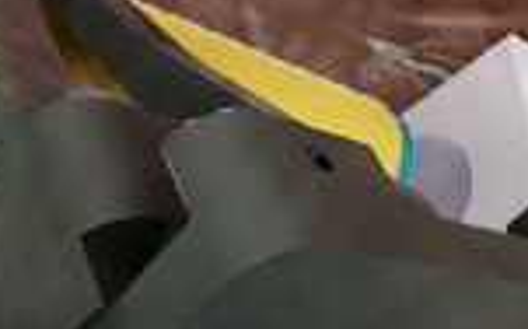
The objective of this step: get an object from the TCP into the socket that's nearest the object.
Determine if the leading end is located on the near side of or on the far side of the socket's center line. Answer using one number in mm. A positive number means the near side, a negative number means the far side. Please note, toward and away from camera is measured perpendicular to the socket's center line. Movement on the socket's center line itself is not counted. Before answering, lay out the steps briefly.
Leading end at [368, 176], socket at [417, 201]
Gap along the axis ≈ 10.8 mm
Pushed straight in, it lands at [407, 194]
Its miss has a component of 11.9 px to the far side
Scale that way ≈ 3.2 px/mm
Offset = 11.9 / 3.2 = 3.7 mm
=> -3.7

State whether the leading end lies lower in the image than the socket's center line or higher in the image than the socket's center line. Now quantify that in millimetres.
0.5 mm higher

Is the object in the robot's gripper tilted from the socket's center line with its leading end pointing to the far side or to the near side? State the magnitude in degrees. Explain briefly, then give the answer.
If it were straight, the object would be seen about 53° from end-on
It's seen about 53° from end-on
Its tail end leans 53 - 53 = 0°
=> 0°

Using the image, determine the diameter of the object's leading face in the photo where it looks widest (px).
136

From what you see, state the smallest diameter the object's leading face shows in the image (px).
82

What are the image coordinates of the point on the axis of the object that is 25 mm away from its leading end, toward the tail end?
[268, 130]

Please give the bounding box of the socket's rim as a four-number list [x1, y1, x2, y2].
[368, 134, 472, 271]

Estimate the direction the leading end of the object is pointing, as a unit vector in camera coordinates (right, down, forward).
[0.75, 0.32, 0.57]

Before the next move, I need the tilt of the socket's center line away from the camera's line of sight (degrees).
50

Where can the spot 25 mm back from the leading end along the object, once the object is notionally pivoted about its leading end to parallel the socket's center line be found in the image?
[267, 131]
